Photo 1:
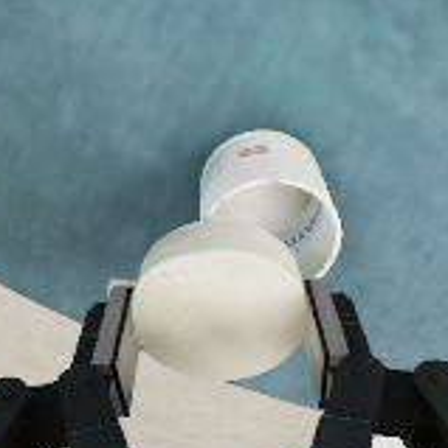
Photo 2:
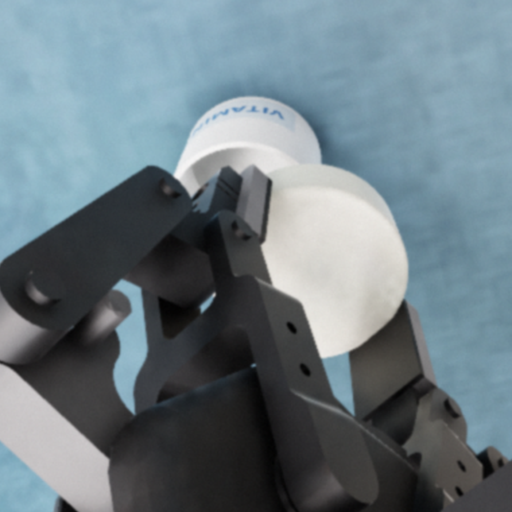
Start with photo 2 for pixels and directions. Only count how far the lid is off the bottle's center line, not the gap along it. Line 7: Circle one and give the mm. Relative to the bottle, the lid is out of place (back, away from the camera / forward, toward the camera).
Back, away from the camera, 3.4 mm
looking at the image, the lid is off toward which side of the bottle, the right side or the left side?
the right side
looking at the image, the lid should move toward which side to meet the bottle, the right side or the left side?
the left side
